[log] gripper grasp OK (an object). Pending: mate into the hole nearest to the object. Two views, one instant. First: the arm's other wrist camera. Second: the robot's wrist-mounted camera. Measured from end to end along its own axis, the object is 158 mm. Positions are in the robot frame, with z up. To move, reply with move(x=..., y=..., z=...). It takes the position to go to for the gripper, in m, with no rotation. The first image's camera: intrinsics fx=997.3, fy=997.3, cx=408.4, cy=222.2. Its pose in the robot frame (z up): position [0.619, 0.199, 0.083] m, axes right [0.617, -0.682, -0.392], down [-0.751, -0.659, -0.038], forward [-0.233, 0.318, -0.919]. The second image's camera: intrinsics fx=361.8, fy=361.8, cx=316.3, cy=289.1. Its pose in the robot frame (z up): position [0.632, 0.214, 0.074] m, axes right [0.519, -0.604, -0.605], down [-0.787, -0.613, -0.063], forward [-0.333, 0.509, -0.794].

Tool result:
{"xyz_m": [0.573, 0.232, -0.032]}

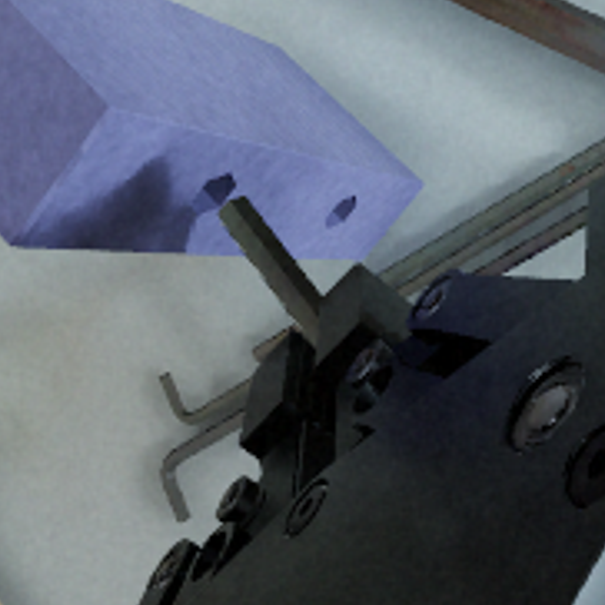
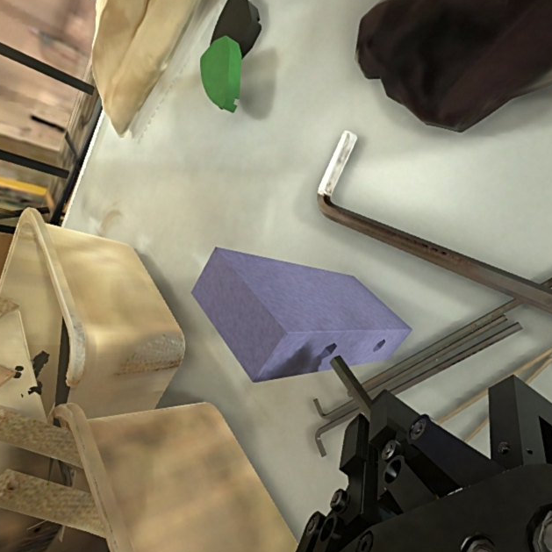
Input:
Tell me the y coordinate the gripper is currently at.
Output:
0.232

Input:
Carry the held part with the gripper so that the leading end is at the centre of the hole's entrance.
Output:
move(x=0.570, y=0.238, z=-0.037)

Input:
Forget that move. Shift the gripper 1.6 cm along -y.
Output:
move(x=0.573, y=0.216, z=-0.032)
